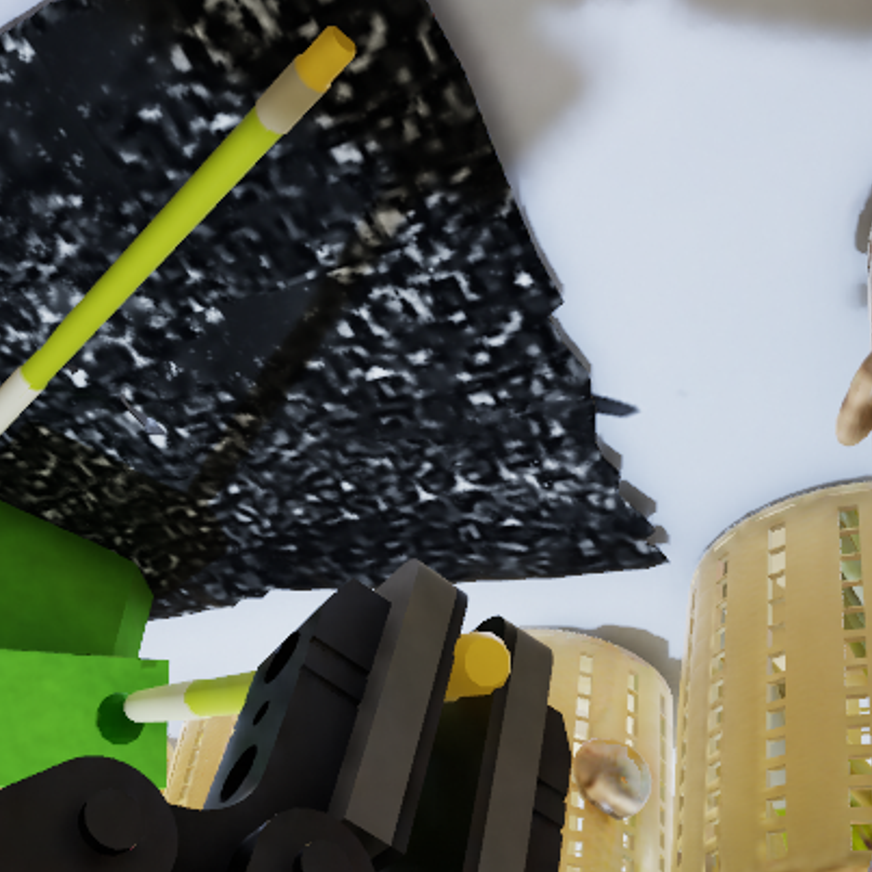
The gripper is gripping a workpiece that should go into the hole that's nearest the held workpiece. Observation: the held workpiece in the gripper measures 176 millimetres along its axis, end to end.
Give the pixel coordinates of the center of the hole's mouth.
(120,718)

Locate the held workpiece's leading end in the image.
(137,707)

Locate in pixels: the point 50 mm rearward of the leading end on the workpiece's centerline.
(187,700)

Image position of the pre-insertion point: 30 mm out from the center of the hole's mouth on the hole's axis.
(175,716)

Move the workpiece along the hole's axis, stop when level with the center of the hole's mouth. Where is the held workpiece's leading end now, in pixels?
(130,707)

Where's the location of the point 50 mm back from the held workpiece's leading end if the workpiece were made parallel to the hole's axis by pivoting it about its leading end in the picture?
(239,700)

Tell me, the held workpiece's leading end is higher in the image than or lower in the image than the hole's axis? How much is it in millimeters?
Higher, 3 mm

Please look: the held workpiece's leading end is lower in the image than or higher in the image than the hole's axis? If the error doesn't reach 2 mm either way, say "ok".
Higher

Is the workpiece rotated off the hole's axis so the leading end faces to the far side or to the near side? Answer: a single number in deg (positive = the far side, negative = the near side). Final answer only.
13

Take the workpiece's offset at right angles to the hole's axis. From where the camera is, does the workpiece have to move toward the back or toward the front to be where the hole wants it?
front

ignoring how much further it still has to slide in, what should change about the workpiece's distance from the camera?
make it closer
